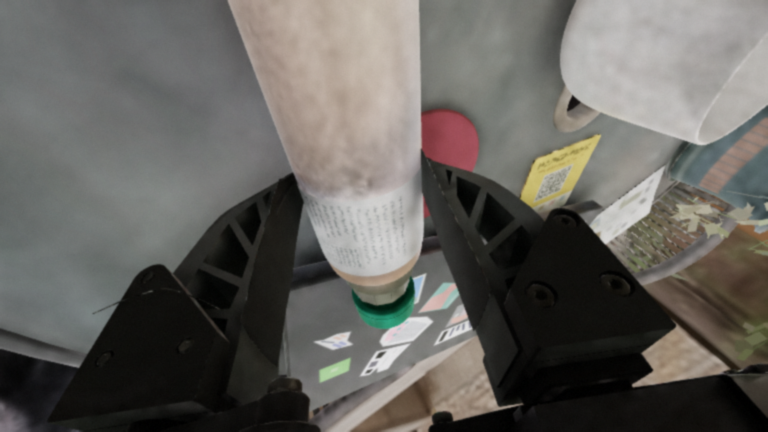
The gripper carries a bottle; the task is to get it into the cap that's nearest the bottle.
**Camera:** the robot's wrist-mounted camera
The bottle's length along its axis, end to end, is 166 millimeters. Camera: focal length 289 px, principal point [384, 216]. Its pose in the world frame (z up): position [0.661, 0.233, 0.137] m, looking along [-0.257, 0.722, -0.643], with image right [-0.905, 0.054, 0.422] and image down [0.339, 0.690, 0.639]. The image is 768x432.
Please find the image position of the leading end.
[380, 279]
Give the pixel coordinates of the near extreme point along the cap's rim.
[387, 310]
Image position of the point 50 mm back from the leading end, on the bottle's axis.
[369, 220]
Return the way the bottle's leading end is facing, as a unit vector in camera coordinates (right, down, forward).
[0.11, 0.74, 0.67]
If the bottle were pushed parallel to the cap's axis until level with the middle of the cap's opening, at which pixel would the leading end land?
[382, 290]
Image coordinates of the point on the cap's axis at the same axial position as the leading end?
[380, 275]
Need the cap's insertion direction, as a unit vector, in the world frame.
[0.00, 0.99, 0.13]
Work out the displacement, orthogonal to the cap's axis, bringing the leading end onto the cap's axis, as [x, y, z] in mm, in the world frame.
[-1.3, 0.3, -2.6]
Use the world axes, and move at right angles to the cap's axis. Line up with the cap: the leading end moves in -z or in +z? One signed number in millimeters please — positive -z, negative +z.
2.6
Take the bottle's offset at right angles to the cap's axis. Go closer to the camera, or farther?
Farther.
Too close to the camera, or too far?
Too close.
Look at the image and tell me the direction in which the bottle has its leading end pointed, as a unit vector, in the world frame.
[-0.02, 1.00, 0.09]
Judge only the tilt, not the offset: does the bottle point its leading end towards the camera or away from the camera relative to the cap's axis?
away
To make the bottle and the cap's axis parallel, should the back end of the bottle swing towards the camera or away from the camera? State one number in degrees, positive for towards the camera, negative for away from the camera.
-2.8
